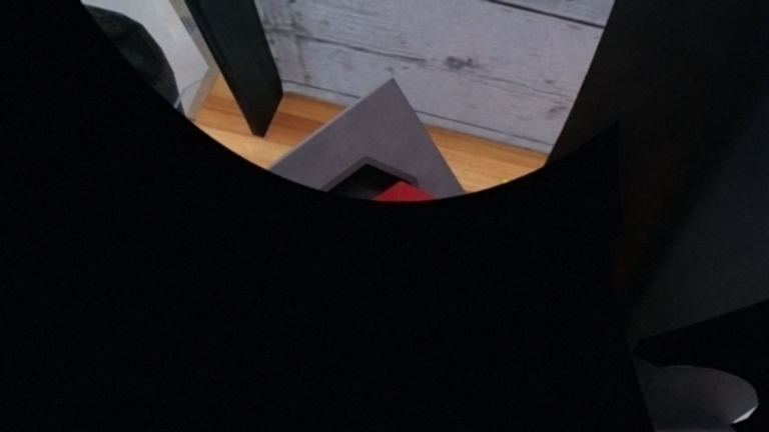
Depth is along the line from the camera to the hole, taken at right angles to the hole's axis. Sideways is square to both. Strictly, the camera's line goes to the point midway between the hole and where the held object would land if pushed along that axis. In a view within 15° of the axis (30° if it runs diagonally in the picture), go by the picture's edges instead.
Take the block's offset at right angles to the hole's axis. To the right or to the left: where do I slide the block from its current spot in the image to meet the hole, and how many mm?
To the left, 10.1 mm

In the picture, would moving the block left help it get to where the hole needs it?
Yes

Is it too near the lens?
No

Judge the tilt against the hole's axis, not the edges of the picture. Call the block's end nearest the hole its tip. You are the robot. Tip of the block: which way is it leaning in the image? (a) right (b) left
a

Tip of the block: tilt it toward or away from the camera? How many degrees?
Toward, 6°
